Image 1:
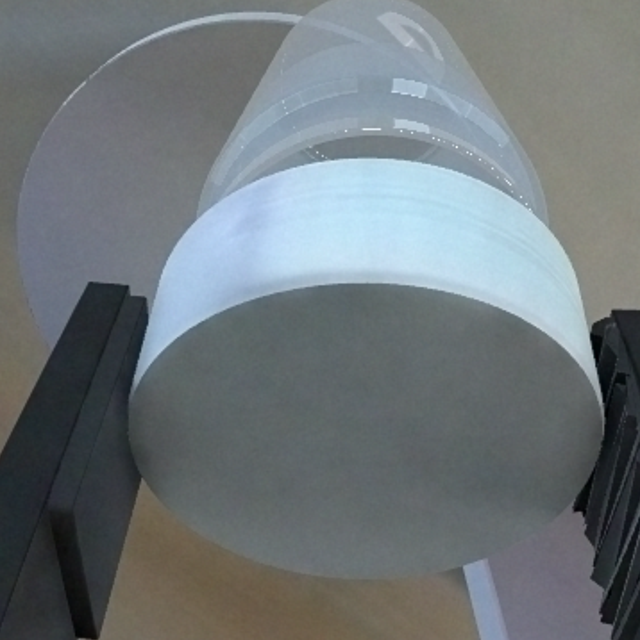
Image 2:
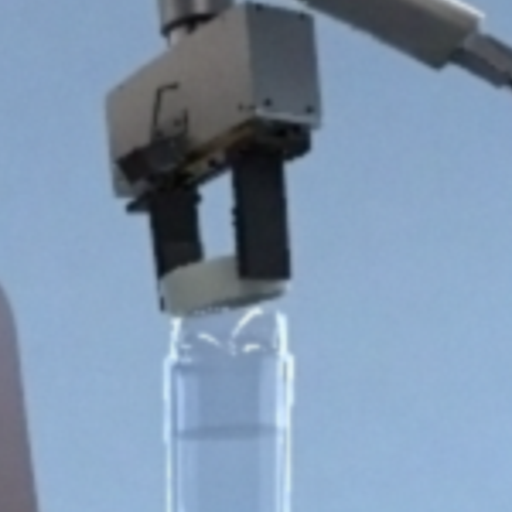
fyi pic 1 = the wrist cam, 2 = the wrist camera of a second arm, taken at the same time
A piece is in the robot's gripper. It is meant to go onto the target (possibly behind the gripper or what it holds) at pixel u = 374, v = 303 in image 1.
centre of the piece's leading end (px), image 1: (368, 333)
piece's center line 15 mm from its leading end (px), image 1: (367, 401)
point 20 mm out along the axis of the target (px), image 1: (376, 362)
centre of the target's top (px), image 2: (229, 321)
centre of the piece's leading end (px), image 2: (229, 305)
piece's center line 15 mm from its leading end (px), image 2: (223, 282)
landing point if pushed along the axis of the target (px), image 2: (229, 322)
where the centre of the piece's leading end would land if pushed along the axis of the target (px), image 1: (367, 301)

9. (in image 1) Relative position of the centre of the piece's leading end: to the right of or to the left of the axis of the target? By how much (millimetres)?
left, 1.1 mm

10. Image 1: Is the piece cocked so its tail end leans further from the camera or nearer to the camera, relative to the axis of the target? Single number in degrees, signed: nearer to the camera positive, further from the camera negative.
-15

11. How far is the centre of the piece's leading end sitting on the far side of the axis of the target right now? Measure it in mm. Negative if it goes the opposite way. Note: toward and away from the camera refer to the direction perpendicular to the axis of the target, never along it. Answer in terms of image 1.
-0.5

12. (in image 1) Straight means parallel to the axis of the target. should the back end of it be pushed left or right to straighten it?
right

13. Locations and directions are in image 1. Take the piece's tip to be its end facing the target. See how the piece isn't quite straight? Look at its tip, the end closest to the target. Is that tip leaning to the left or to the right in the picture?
Right
